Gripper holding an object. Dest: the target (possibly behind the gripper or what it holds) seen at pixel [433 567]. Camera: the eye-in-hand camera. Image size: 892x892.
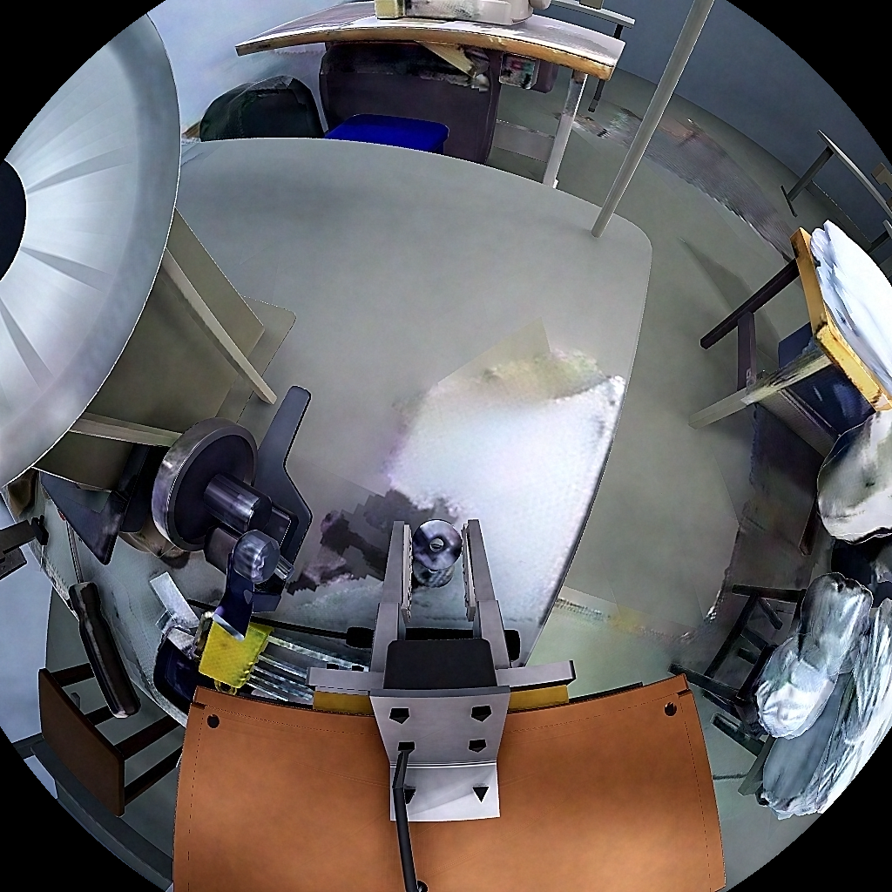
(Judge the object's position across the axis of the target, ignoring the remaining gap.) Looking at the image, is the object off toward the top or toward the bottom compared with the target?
It's off toward the top of the image.
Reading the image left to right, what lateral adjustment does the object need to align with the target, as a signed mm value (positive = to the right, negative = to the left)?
-1.6 mm
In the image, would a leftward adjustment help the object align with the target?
Yes
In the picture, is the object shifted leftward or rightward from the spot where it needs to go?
It's shifted rightward.
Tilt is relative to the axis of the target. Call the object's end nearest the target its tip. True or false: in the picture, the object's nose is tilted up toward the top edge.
True
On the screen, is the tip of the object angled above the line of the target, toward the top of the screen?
Yes
